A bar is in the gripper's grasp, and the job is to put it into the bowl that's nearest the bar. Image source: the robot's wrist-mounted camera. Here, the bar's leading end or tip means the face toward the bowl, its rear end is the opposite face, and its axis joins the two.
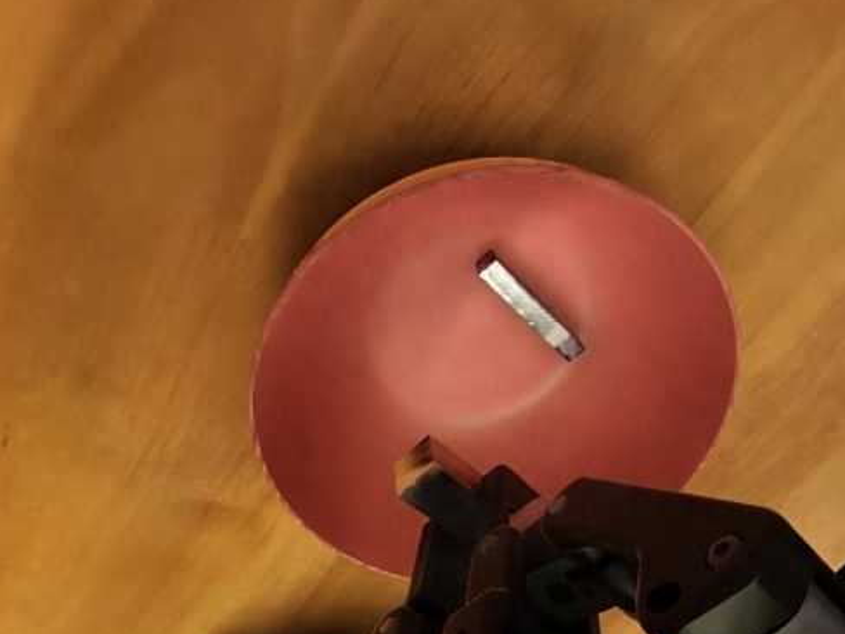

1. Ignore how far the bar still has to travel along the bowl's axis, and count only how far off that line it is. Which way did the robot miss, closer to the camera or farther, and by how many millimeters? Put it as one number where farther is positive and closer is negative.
-15.9 mm
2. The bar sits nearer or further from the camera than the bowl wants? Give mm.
Nearer, 15.9 mm.
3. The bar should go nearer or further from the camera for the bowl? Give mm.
Further, 15.9 mm.
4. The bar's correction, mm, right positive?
12.9 mm
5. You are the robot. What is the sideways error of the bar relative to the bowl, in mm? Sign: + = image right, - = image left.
-12.9 mm
